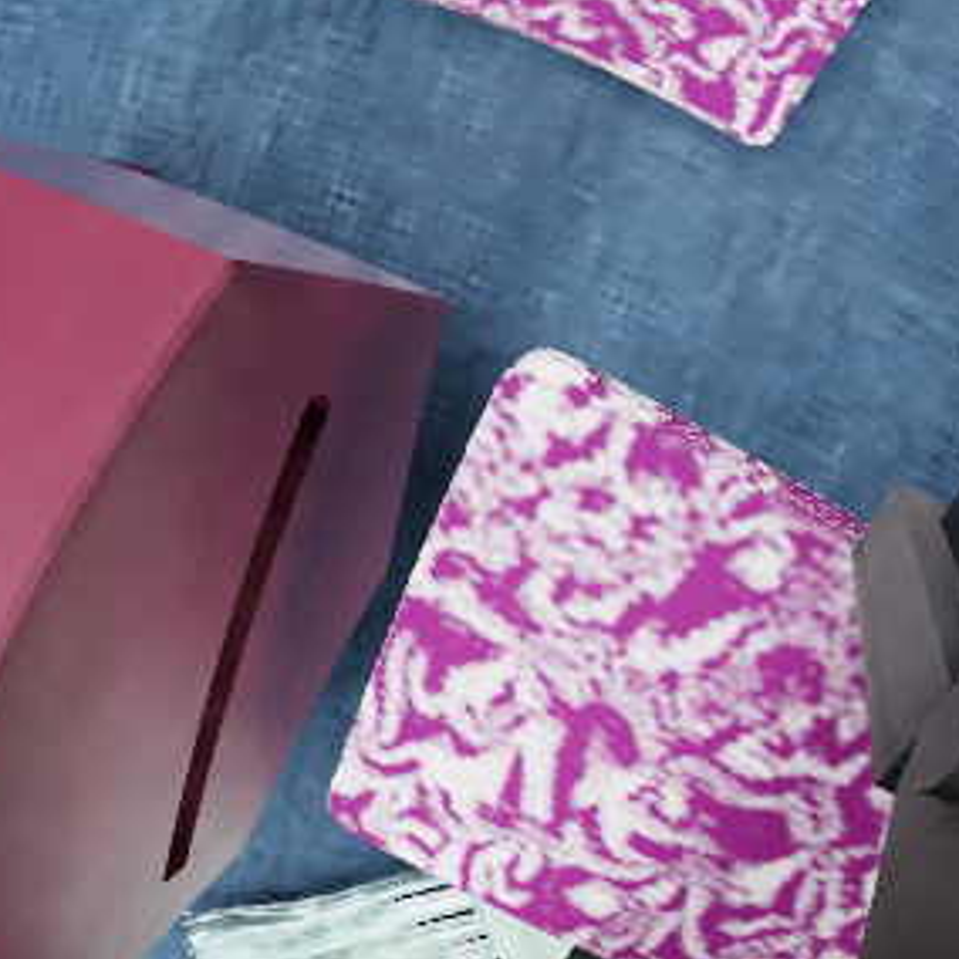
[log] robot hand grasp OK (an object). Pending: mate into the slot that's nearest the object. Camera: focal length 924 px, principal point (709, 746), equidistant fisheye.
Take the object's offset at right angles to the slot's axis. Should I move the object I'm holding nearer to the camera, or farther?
I should move it farther.
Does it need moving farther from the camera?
Yes.
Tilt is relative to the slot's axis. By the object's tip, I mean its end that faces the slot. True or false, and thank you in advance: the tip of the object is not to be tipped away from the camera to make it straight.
False
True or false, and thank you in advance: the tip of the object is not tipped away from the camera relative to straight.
True
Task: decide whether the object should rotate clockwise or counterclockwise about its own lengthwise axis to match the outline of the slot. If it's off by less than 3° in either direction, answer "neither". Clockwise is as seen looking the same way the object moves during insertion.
clockwise
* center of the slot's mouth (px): (227, 666)
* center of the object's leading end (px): (397, 608)
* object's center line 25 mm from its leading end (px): (622, 728)
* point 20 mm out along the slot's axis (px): (386, 753)
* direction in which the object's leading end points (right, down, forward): [-0.87, -0.46, -0.19]
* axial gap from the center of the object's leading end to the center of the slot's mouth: 15.4 mm
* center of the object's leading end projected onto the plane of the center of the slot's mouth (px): (269, 540)
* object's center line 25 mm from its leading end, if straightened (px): (624, 727)
